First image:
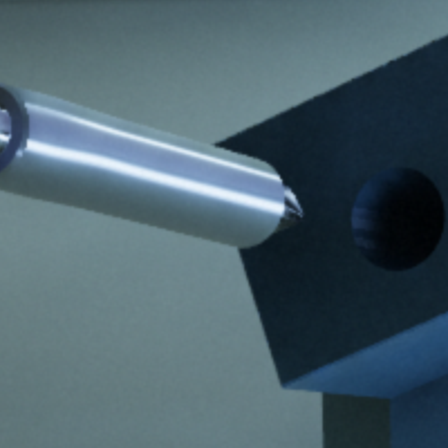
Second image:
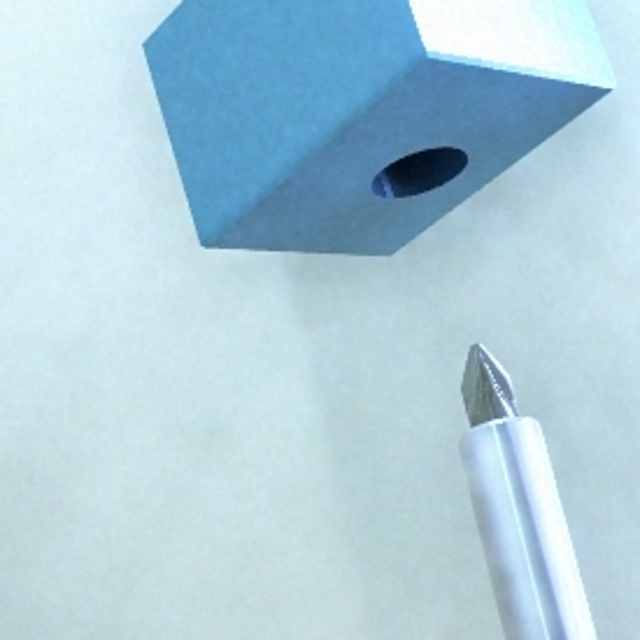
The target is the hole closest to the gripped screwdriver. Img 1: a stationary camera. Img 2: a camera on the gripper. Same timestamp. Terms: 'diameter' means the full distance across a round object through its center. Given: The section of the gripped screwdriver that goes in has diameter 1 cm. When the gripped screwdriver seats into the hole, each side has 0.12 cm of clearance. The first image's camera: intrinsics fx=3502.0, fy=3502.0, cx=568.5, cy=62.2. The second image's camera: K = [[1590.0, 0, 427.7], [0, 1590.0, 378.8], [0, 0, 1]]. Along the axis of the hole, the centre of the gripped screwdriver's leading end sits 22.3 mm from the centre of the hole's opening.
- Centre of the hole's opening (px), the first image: [397, 218]
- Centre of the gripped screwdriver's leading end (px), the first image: [300, 217]
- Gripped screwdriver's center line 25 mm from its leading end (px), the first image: [179, 184]
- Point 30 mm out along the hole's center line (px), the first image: [276, 195]
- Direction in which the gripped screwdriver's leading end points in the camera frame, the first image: [0.46, 0.18, 0.87]
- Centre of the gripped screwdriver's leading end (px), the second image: [475, 344]
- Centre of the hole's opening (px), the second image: [419, 173]
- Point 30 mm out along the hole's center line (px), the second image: [496, 398]
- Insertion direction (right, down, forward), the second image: [-0.30, -0.91, 0.28]
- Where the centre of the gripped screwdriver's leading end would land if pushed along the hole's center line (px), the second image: [419, 180]
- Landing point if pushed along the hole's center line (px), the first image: [389, 234]
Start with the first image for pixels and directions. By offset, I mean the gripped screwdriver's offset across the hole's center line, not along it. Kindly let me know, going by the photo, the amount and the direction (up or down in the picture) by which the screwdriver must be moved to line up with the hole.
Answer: Up, 2.0 mm
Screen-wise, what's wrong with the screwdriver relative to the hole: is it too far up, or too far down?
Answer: It's too far down on the screen.
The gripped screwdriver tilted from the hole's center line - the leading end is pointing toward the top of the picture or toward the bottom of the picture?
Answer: Down
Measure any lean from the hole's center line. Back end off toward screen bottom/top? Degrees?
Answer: Toward screen top, 2°
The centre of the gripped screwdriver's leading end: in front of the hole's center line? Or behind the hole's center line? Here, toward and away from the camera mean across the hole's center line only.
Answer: Behind
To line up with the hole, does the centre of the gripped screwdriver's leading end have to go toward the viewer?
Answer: Yes
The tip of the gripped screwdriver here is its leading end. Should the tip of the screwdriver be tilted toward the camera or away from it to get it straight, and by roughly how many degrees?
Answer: Away from the camera, 4°
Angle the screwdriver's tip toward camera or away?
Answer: away
